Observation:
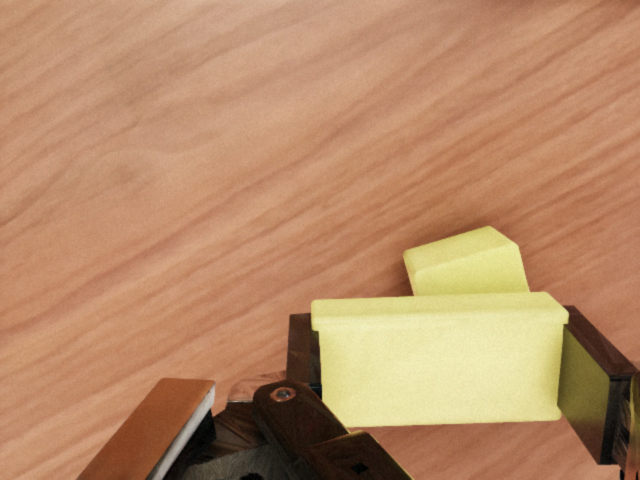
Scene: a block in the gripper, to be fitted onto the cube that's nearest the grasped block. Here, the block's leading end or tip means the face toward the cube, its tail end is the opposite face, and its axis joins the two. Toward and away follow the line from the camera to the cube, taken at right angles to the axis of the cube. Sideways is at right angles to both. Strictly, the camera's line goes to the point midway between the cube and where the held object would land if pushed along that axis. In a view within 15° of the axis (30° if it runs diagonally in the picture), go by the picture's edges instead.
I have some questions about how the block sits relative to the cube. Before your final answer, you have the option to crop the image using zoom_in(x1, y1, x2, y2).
zoom_in(150, 90, 540, 480)
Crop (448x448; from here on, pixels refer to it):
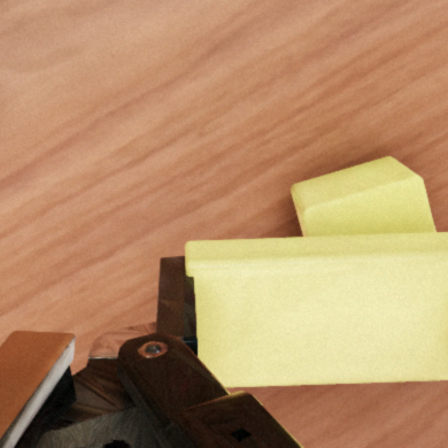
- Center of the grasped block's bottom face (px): [319, 294]
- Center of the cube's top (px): [376, 250]
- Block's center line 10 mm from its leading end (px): [328, 313]
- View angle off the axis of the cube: 20°
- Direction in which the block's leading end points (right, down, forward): [-0.02, -0.25, 0.97]
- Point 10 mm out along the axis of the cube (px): [385, 263]
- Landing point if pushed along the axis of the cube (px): [316, 285]
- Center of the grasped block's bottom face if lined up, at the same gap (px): [382, 258]
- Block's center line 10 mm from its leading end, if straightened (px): [325, 310]

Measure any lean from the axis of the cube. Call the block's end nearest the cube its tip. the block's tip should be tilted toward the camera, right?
no

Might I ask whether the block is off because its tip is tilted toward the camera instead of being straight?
Yes

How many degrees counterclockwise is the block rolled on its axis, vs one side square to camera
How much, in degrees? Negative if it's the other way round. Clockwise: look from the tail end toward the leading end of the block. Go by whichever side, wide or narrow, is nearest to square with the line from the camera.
-22

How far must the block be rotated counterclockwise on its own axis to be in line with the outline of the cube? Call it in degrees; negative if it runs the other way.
+16

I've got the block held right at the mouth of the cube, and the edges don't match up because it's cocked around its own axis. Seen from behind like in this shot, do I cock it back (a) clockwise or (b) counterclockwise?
b

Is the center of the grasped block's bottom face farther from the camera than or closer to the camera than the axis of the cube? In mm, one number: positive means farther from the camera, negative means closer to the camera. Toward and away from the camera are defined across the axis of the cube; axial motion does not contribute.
+1

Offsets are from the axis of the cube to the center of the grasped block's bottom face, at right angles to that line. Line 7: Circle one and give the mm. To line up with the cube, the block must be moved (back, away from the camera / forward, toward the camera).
Forward, toward the camera, 1 mm
